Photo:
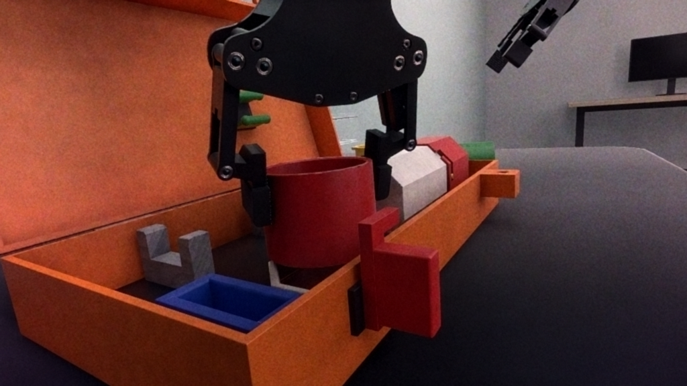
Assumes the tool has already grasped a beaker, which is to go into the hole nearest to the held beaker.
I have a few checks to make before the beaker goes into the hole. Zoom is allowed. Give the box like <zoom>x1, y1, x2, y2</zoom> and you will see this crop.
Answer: <zoom>200, 70, 480, 350</zoom>
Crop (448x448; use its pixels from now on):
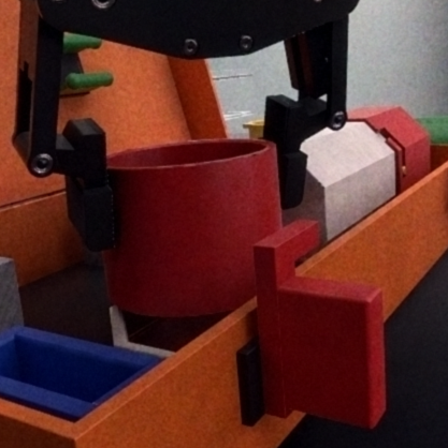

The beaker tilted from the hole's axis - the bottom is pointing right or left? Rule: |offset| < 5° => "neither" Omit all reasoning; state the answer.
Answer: neither

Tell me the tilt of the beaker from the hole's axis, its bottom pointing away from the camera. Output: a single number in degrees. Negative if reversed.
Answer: 0

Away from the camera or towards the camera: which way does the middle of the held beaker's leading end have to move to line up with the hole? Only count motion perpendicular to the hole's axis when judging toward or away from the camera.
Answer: Towards

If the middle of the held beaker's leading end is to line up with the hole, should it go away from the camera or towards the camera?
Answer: Towards

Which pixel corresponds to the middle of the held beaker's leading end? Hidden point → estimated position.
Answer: (197, 282)

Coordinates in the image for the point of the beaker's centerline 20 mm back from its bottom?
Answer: (191, 221)

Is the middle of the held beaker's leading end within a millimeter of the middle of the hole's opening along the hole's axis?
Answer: No

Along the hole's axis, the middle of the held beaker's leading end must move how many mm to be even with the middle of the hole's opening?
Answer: 3.0 mm

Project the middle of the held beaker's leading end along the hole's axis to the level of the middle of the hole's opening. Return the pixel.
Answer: (198, 291)
